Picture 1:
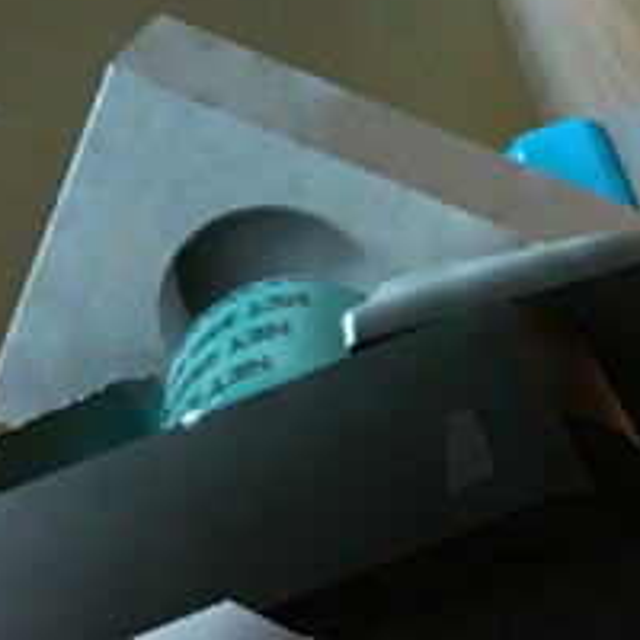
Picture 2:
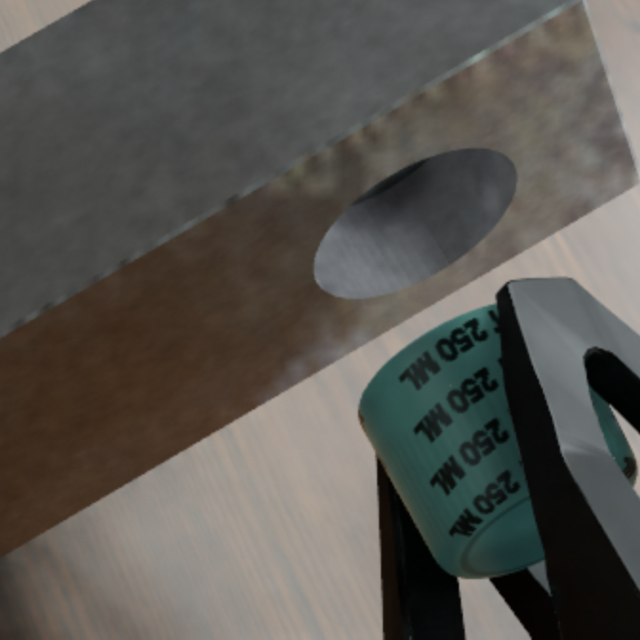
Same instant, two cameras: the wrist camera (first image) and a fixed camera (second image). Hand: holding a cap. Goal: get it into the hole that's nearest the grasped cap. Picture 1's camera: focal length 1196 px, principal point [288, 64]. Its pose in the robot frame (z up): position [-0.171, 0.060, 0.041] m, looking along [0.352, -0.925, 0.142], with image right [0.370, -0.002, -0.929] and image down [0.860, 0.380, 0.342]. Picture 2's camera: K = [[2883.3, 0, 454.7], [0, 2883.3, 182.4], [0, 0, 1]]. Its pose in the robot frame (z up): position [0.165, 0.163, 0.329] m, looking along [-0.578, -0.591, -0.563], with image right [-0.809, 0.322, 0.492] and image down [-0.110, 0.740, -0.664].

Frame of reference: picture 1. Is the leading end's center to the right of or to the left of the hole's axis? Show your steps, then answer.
Leading end at [299, 393], hole at [272, 315]
Gap along the axis ≈ 22.1 mm
Pushed straight in, it lands at [309, 321]
Its miss has a component of 36.8 px to the right
Scale that way ≈ 6.84 px/mm
Offset = 36.8 / 6.84 = 5.4 mm
Final answer: right
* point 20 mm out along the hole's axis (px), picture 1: [259, 380]
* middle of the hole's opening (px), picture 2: [416, 224]
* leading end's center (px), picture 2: [457, 361]
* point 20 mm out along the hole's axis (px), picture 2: [479, 328]
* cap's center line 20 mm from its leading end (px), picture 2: [518, 475]
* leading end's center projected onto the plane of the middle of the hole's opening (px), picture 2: [388, 246]
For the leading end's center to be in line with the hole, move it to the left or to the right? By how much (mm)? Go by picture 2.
right, 5.2 mm
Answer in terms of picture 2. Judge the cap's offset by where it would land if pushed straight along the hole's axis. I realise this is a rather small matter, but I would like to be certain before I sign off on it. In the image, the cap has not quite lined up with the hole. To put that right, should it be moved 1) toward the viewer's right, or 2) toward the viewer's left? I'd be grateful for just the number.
1
